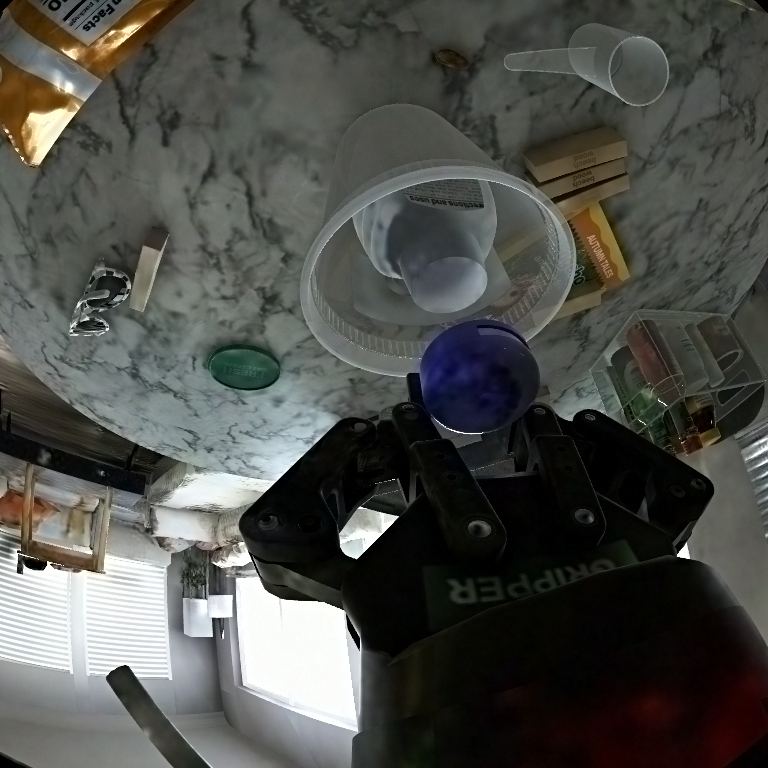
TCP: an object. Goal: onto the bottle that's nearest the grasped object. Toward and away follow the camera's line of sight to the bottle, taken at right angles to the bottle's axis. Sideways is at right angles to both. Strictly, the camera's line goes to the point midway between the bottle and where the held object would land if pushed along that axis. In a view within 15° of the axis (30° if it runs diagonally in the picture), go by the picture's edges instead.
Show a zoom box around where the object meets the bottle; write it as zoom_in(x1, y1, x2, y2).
zoom_in(340, 180, 610, 450)
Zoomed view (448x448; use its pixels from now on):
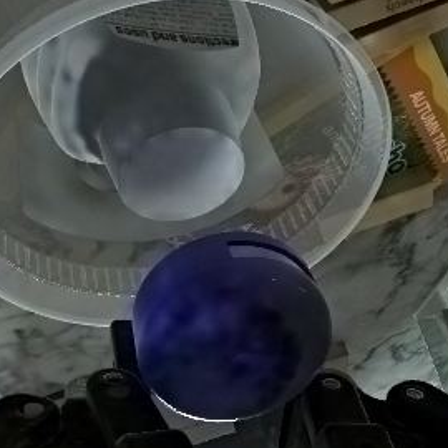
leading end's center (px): (225, 311)
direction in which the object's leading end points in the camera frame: [-0.01, -0.65, 0.76]
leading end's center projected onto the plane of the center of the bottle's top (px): (192, 201)
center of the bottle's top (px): (181, 177)
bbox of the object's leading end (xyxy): [132, 230, 314, 380]
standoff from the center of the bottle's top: 32 mm
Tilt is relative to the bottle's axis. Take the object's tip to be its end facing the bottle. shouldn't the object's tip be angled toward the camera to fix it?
yes
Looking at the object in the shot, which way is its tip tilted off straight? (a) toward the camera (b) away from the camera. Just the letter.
b
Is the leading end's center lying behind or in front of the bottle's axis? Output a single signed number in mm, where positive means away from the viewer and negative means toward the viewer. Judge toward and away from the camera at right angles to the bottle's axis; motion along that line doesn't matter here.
9
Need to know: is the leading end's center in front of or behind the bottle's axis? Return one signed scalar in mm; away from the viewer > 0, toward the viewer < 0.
9
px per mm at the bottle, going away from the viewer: 3.0
